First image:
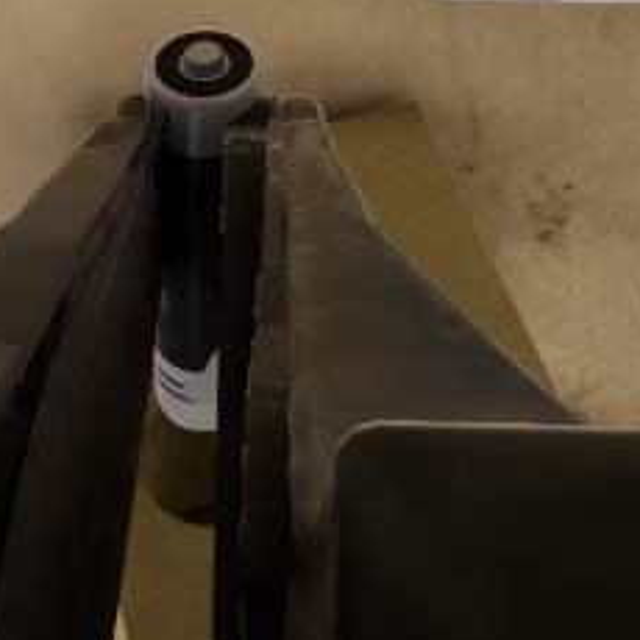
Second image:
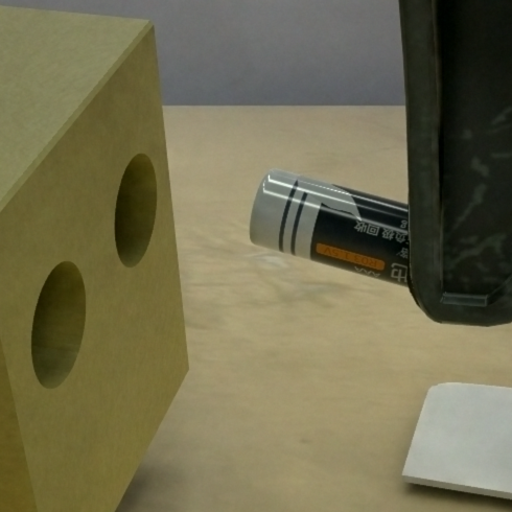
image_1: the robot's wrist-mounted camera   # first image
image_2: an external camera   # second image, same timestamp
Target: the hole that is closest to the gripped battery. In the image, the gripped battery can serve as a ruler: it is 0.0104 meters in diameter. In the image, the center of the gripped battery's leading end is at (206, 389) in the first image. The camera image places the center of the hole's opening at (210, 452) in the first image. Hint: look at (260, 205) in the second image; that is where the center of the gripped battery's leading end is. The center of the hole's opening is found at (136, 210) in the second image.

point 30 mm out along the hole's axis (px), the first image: (205, 289)
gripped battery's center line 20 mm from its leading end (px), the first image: (205, 245)
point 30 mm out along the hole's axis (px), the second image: (352, 238)
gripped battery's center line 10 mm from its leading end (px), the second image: (332, 225)
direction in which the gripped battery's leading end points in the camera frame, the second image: [-0.95, -0.27, 0.16]
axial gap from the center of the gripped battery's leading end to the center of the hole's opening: 0.0174 m
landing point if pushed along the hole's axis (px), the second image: (136, 190)
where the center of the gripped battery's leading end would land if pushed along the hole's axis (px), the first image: (209, 478)

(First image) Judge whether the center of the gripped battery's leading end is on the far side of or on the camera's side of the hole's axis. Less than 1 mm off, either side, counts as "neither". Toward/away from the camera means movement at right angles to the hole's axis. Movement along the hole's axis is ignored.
camera's side

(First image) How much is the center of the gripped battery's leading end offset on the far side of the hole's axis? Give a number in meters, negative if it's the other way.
-0.0029

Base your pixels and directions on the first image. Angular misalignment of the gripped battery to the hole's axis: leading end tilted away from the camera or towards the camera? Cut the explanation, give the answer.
towards

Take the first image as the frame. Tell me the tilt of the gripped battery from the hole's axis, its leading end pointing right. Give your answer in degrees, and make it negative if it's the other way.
-1

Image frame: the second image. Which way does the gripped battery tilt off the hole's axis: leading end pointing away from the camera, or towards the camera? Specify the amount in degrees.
2° towards

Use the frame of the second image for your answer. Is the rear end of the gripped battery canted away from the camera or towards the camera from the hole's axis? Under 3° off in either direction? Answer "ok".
ok
